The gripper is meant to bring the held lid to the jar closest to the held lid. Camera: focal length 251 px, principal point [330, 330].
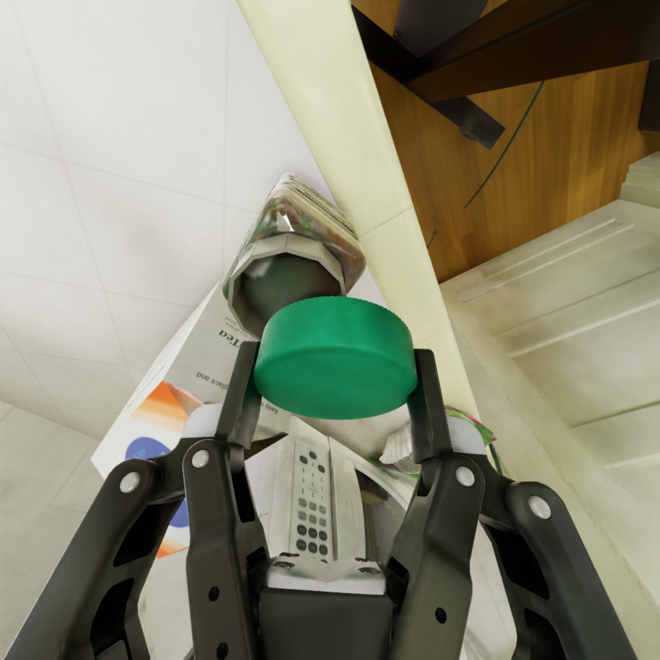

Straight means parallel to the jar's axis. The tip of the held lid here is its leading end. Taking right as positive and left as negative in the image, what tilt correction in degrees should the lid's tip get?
-6°

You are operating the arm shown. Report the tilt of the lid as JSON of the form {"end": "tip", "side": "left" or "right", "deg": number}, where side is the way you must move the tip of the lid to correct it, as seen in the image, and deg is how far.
{"end": "tip", "side": "left", "deg": 6}

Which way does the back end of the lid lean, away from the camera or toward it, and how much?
Away from the camera, 12 degrees.

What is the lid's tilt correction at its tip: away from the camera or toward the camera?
The tip needs 12° away from the camera.

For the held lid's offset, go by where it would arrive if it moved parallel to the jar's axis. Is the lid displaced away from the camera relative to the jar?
Yes

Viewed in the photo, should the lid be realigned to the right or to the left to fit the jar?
Left
